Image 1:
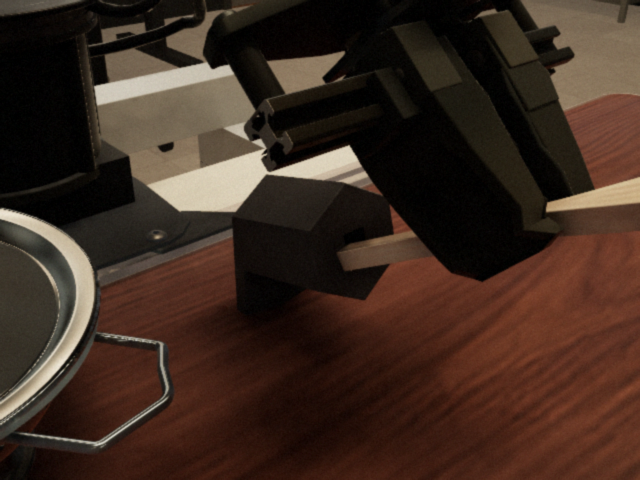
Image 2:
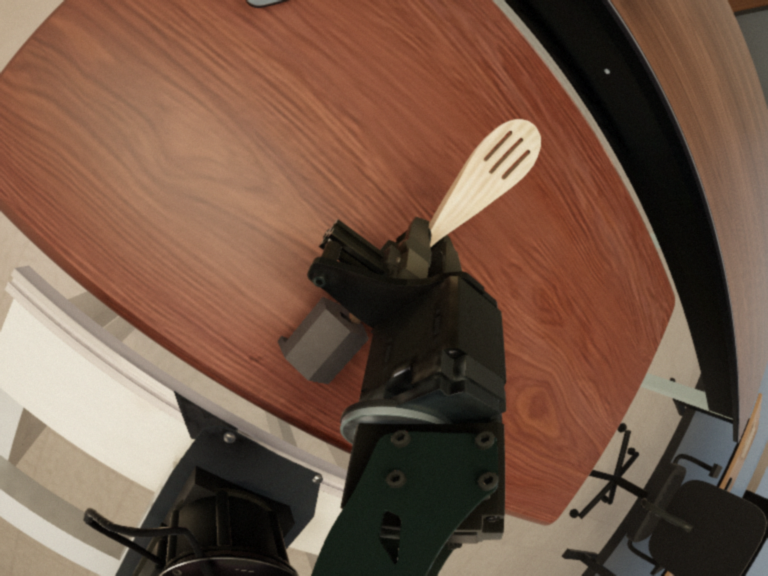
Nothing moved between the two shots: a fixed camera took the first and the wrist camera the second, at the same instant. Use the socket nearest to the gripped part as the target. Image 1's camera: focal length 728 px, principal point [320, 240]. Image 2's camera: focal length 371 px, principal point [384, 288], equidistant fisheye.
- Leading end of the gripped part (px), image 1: [345, 257]
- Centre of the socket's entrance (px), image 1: [355, 243]
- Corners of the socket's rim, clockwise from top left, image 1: [343, 235], [363, 226], [367, 251], [348, 260]
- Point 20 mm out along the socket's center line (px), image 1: [406, 253]
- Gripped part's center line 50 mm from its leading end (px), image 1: [489, 227]
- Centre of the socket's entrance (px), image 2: [345, 317]
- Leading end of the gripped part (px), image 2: [353, 319]
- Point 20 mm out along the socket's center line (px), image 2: [368, 291]
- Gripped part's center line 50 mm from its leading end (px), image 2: [409, 258]
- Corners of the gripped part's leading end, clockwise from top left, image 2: [348, 313], [357, 318], [358, 324], [349, 320]
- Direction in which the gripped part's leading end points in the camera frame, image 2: [-0.63, 0.67, 0.40]
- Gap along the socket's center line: 1.1 mm
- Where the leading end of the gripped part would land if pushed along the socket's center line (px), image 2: [352, 320]
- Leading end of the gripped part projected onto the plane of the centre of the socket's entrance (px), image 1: [343, 257]

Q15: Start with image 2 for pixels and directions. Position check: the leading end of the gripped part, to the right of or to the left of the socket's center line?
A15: Right

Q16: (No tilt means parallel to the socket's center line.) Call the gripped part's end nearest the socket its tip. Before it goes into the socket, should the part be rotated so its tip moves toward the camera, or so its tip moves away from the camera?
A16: It should be rotated so its tip moves toward the camera.

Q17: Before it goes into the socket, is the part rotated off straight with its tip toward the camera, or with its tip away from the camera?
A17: It's rotated with its tip away from the camera.

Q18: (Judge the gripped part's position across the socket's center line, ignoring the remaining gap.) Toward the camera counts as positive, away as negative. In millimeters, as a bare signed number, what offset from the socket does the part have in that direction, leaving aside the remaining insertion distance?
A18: -4.2

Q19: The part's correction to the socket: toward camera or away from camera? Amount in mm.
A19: Toward camera, 4.2 mm.

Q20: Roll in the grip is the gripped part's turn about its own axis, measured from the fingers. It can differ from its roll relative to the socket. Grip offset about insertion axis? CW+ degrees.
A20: -6°

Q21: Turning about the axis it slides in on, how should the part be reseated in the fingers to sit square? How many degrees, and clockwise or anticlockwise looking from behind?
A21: 6 degrees clockwise
